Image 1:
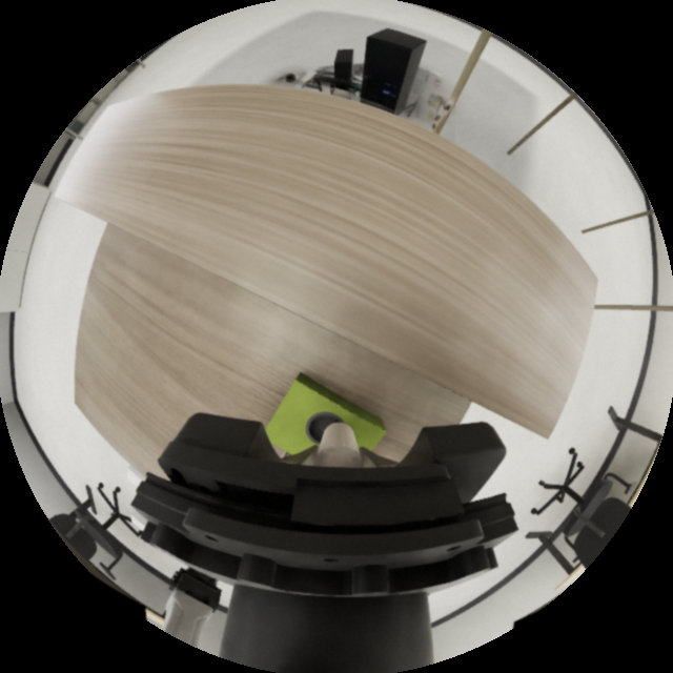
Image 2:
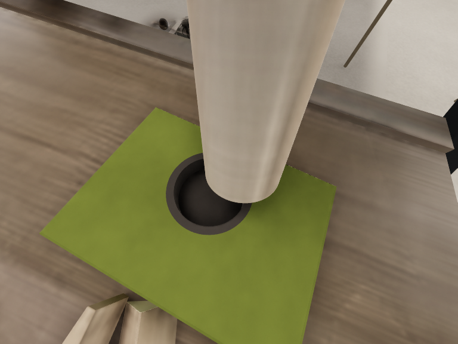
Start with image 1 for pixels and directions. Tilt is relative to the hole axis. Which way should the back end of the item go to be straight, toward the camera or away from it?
Away from the camera, by 17°.

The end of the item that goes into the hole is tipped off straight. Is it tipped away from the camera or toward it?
away

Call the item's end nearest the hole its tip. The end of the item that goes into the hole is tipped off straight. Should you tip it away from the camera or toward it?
toward

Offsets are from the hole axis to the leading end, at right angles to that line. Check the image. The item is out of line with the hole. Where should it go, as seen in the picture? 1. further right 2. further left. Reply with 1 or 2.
2

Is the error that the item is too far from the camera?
No

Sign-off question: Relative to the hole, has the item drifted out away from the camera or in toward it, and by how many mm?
In toward the camera, 1 mm
